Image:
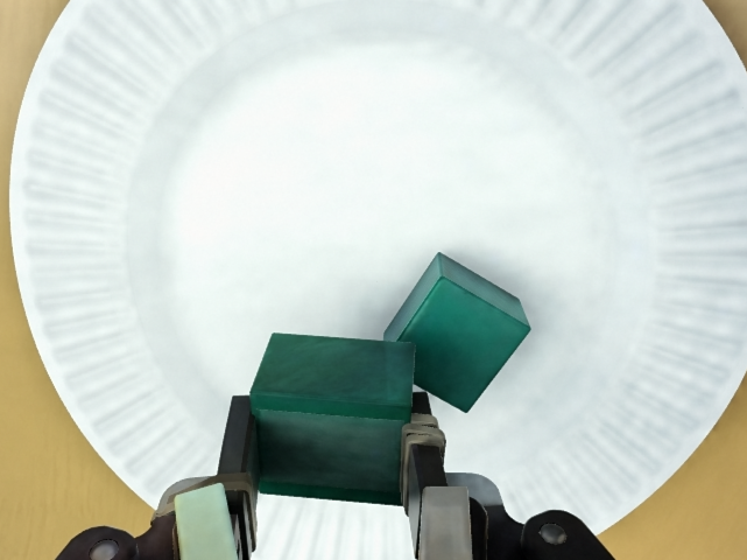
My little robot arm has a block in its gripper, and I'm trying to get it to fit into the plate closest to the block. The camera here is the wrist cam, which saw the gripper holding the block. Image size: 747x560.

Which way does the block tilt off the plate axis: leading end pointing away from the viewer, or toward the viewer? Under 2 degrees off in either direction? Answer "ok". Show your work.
Leading end at [343, 385]
20 mm back along its center line: [334, 433]
If it were straight, that would be at [336, 422]
The difference has a component of 11.8 px away from the viewer
At about 3.19 px/mm, that's 11.8 / 3.19 = 3.7 mm
Its tail end leans asin(3.7 / 20) = 11° that way, so its leading end points toward the viewer
Final answer: Toward
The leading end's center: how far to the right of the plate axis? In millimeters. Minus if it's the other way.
-1.4
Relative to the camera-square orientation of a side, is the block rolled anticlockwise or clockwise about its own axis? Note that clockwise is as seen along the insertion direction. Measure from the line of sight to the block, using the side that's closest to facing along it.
Anticlockwise
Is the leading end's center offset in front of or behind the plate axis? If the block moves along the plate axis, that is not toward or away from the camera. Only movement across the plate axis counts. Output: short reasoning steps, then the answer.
Leading end at [343, 385], plate at [368, 281]
Gap along the axis ≈ 18.1 mm
Pushed straight in, it lands at [349, 357]
Its miss has a component of 79.1 px away from the viewer
Scale that way ≈ 2.91 px/mm
Offset = 79.1 / 2.91 = 27.2 mm
Final answer: Behind
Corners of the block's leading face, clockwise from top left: [271, 329], [416, 339], [409, 437], [278, 426]
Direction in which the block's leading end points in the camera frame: [0.09, -0.51, 0.86]
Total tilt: 11 degrees
